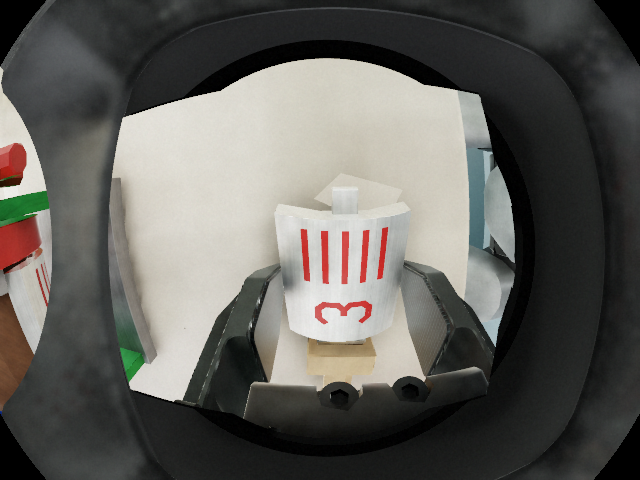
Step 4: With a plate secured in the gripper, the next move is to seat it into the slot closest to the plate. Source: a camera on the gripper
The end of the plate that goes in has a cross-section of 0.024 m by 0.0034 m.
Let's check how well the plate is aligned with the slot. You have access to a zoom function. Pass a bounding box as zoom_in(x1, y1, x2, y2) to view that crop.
zoom_in(230, 140, 450, 360)
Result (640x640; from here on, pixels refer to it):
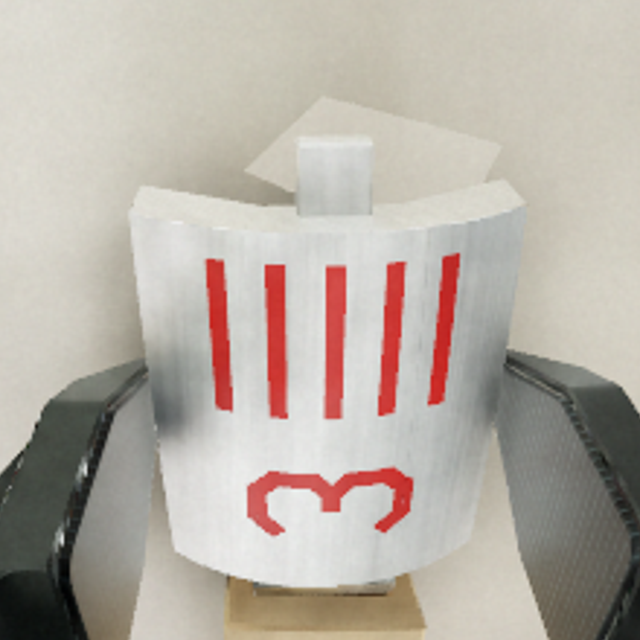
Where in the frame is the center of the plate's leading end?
(323, 588)
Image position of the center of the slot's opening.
(322, 588)
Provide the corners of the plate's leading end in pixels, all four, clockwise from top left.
(253, 582), (391, 577), (393, 592), (253, 597)
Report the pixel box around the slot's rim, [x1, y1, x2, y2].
[253, 580, 391, 594]
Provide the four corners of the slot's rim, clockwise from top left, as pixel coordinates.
(253, 580), (388, 581), (391, 594), (253, 593)
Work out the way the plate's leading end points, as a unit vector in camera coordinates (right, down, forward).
[0.03, 0.89, 0.46]
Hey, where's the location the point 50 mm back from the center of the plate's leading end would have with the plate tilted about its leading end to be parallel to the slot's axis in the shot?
(349, 310)
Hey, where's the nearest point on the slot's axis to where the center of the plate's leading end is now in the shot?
(323, 581)
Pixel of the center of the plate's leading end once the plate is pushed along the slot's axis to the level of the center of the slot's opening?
(322, 595)
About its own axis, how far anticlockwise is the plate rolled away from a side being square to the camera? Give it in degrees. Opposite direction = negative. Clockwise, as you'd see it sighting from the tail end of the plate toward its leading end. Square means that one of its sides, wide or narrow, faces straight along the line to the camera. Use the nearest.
5
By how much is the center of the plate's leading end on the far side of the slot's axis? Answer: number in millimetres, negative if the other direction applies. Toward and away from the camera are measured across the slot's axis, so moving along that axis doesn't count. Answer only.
-2.1
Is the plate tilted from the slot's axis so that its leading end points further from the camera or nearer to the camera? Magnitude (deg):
further, 13°
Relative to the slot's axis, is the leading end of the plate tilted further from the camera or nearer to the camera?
further
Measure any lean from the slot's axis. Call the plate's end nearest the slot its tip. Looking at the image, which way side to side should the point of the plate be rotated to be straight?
Left
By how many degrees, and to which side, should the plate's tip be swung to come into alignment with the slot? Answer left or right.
2 degrees, left
